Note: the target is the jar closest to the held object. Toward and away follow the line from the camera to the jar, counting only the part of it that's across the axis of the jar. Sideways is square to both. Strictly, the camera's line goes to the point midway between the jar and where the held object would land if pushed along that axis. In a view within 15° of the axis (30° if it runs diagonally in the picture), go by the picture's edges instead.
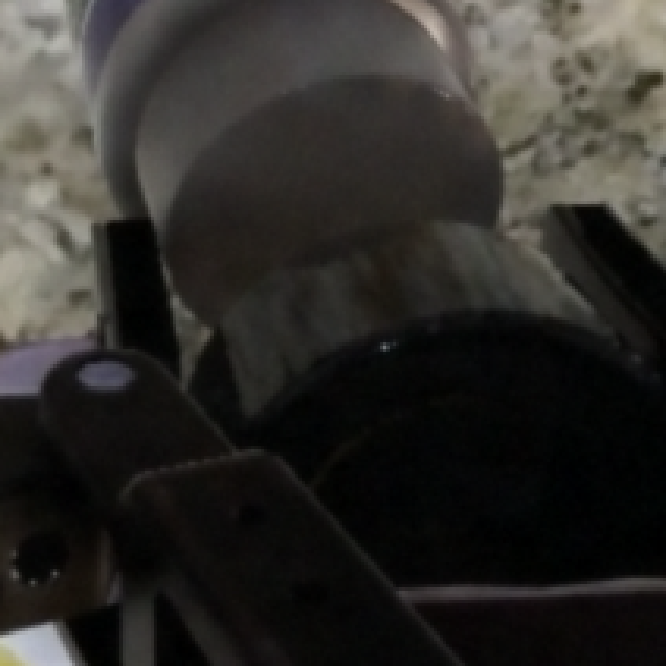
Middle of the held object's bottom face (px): (399, 425)
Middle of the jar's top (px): (335, 226)
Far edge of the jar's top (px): (385, 338)
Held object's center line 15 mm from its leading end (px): (438, 506)
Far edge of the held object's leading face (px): (474, 586)
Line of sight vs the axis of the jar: 41°
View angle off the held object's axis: 33°
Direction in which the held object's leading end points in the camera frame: [-0.05, -0.41, 0.91]
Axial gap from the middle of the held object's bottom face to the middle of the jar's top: 24.3 mm
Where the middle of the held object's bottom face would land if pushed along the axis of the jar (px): (333, 276)
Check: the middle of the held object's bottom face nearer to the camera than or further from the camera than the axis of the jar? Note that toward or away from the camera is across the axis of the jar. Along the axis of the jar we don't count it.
Further
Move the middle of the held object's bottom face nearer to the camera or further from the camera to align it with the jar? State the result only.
Nearer
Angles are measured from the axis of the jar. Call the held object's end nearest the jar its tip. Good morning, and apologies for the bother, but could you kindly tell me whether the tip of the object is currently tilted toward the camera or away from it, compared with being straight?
Away
